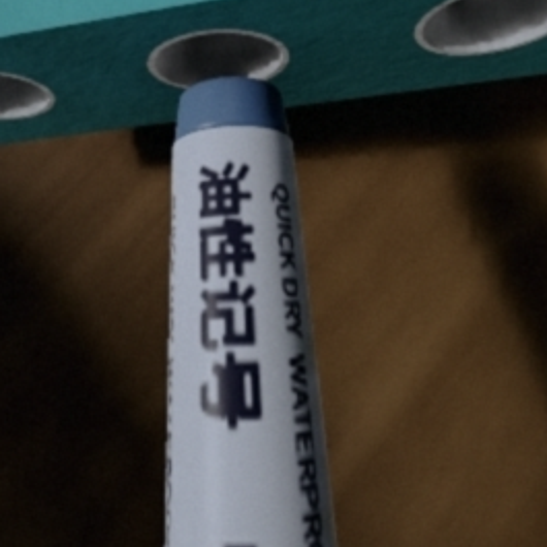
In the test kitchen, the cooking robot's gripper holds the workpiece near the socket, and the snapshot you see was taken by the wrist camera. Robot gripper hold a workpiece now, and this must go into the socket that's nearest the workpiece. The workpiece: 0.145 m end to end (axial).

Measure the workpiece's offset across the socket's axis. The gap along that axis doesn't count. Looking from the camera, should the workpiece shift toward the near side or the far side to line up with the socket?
Near side

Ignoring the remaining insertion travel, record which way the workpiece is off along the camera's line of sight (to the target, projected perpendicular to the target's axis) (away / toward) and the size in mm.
Away, 3.7 mm

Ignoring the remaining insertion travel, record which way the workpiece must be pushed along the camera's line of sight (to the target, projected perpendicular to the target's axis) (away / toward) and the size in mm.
Toward, 3.7 mm

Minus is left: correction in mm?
-1.6 mm

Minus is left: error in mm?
1.6 mm

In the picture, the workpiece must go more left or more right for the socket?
More left
